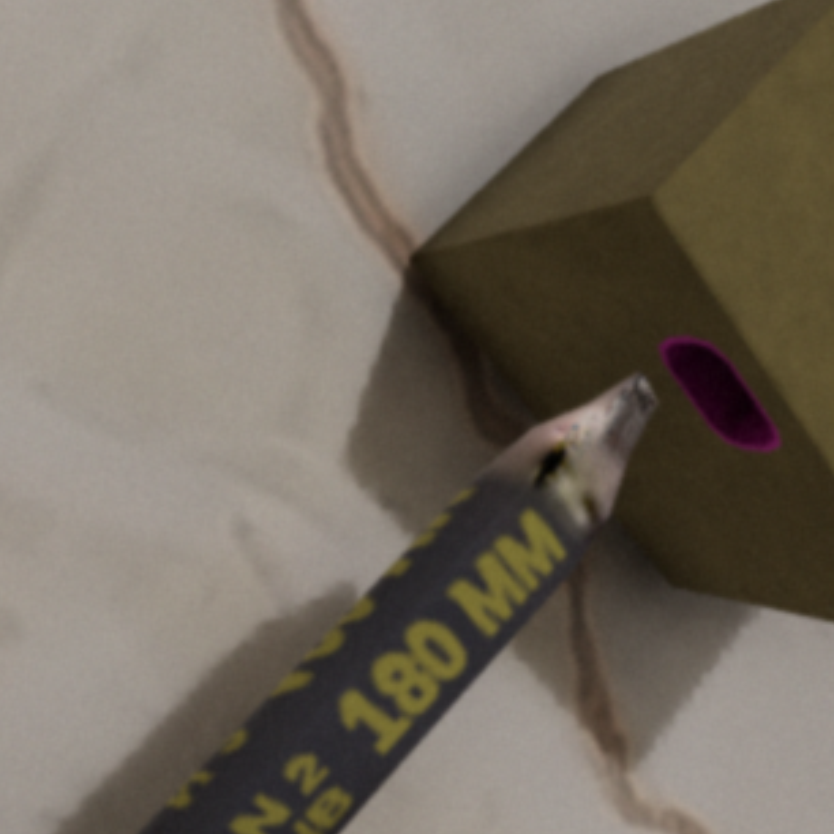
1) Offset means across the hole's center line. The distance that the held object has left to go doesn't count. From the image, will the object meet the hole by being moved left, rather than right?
No
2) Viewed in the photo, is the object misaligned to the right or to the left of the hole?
Left
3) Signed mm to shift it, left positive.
-6 mm
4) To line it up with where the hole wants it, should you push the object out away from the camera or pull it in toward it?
Push out
